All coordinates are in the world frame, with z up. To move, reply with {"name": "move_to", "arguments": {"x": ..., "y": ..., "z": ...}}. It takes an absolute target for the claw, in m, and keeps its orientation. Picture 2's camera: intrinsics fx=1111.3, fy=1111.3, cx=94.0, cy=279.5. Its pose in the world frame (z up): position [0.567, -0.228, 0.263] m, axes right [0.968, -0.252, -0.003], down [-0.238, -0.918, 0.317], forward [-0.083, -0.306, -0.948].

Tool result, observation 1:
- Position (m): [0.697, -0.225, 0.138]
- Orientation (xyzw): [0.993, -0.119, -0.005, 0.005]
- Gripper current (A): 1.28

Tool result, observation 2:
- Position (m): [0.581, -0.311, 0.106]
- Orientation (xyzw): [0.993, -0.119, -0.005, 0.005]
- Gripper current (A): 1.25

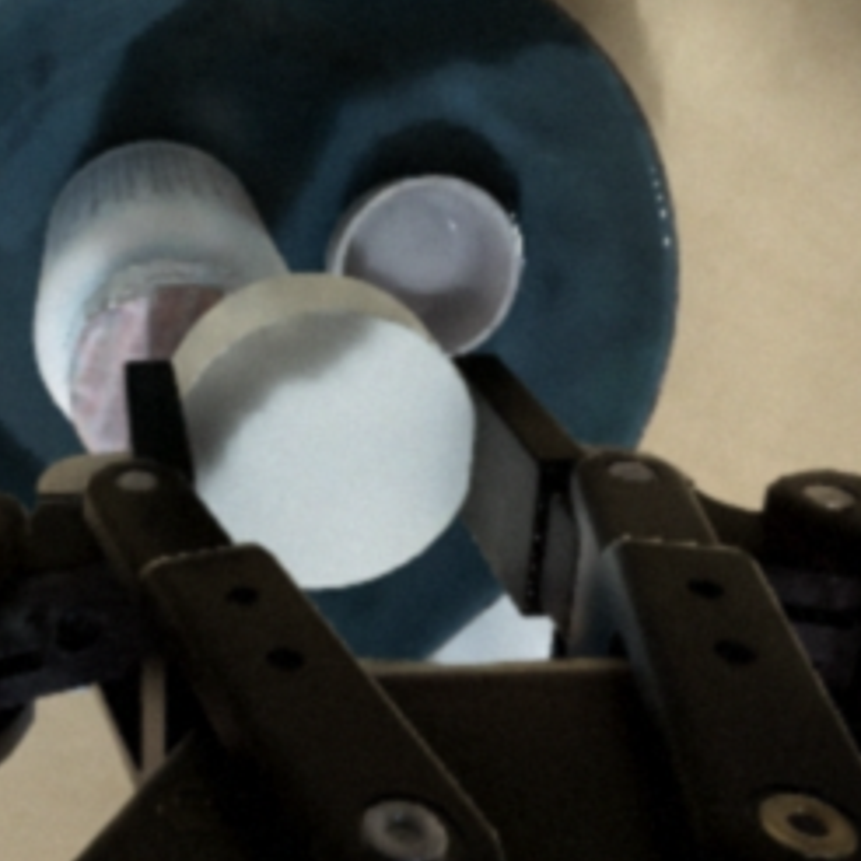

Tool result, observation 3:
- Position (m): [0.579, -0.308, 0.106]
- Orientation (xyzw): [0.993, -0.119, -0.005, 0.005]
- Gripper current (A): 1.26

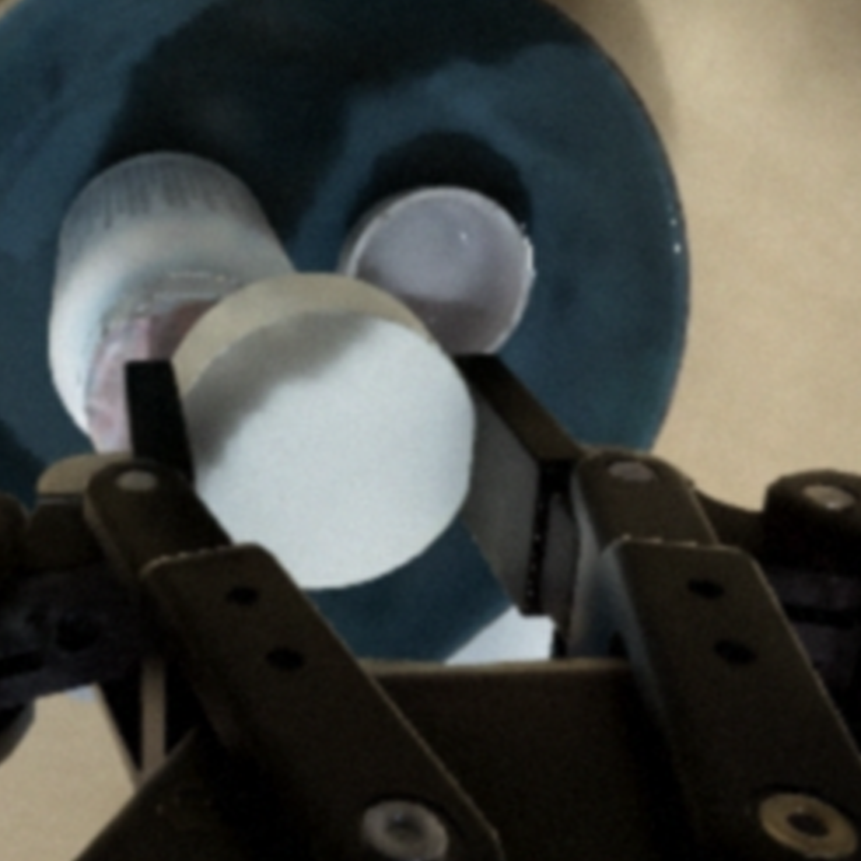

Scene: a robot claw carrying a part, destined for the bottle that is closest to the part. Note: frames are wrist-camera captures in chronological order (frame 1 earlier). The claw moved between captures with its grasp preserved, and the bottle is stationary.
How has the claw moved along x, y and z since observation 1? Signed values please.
[-0.118, -0.083, -0.032]
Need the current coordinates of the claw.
[0.579, -0.308, 0.106]
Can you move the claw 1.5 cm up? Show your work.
Now at [0.579, -0.308, 0.106]
Move by [0.000, 0.000, 0.015]
x: 0.579 + 0.000 = 0.579
y: -0.308 + 0.000 = -0.308
z: 0.106 + 0.015 = 0.121
Answer: {"name": "move_to", "arguments": {"x": 0.579, "y": -0.308, "z": 0.121}}
